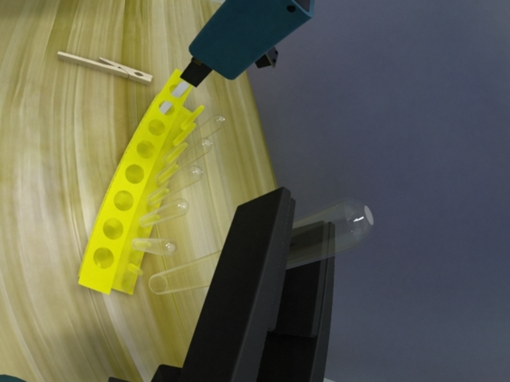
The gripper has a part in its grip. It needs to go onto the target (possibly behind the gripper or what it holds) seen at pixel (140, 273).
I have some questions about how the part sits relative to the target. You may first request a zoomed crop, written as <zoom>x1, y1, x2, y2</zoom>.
<zoom>100, 240, 200, 340</zoom>
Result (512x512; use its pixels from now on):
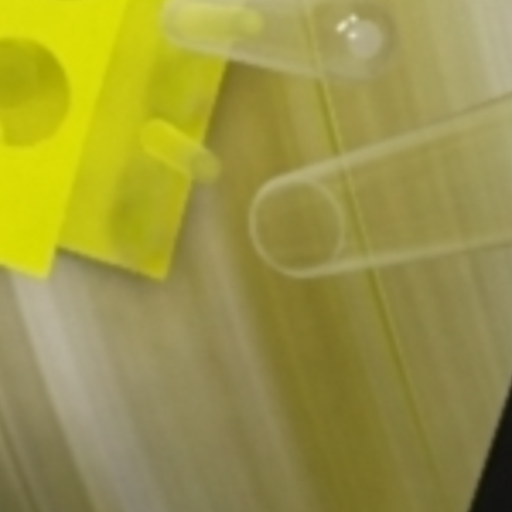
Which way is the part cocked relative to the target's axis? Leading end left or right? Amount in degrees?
Left, 5°
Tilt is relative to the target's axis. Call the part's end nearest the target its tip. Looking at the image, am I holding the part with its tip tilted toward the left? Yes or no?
Yes
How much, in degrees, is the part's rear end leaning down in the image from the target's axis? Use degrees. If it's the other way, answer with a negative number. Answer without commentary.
-13
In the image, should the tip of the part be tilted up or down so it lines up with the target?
up
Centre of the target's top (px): [208, 169]
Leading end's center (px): [298, 225]
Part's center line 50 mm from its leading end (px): [461, 185]
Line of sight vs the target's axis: 13°
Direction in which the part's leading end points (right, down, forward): [-0.67, 0.40, 0.62]
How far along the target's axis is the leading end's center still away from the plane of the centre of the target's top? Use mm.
Hard to tell when looking along the axis: about 64 to 92 mm. A side view would settle it.
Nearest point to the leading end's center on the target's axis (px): [327, 236]
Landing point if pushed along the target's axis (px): [188, 161]
